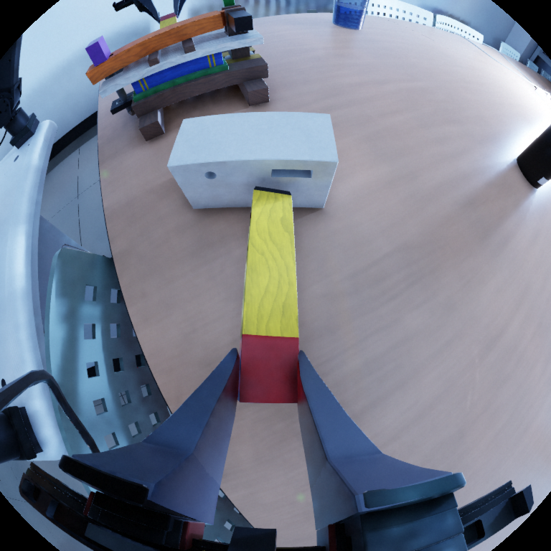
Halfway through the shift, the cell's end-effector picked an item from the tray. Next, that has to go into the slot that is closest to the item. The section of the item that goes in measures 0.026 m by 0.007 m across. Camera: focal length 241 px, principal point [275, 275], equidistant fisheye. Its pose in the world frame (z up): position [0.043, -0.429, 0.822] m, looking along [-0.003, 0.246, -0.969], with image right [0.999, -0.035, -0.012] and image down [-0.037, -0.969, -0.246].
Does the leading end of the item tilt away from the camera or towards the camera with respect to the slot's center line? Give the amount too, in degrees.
Away, 12.6 degrees
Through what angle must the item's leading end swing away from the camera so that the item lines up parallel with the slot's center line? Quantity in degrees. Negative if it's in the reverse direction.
-12.6
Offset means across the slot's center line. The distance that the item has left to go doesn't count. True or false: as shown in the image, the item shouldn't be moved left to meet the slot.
True
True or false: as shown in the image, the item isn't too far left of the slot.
False
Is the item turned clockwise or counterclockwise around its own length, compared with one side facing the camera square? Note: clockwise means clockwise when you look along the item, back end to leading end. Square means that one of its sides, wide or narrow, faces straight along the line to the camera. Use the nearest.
Clockwise
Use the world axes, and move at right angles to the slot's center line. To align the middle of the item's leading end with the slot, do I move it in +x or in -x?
+x
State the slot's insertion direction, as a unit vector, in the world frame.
[0.05, 1.00, 0.00]
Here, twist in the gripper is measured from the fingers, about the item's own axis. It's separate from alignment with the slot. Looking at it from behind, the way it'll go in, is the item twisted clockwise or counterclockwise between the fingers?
clockwise
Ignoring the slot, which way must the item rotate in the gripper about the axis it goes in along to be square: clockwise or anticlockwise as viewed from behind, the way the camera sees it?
anticlockwise
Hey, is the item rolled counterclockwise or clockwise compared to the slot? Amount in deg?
Clockwise, 12.5 degrees
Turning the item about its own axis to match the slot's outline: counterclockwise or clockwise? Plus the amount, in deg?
Counterclockwise, 12.5 degrees
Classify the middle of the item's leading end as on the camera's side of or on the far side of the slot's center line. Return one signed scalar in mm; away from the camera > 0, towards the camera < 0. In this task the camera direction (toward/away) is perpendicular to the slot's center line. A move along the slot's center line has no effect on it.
8.1
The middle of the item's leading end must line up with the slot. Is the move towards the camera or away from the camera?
Towards
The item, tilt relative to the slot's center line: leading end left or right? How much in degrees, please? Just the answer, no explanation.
Left, 0.4 degrees
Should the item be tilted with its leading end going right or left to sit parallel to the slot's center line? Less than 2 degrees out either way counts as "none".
none
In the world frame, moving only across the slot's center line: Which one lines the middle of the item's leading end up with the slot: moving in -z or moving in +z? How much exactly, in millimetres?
+z, 8.2 mm
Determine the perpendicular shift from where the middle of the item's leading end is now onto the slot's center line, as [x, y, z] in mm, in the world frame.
[12.8, -0.7, 8.2]
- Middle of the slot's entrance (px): [291, 173]
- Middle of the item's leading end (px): [272, 189]
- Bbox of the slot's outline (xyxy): [270, 169, 313, 177]
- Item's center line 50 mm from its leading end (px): [270, 250]
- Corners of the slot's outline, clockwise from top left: [270, 169], [313, 170], [311, 177], [271, 177]
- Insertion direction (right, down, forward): [0.02, -0.97, 0.25]
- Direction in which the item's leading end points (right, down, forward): [0.02, -0.89, 0.45]
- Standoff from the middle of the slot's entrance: 7.6 mm
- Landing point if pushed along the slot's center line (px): [272, 180]
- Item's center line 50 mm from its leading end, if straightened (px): [270, 258]
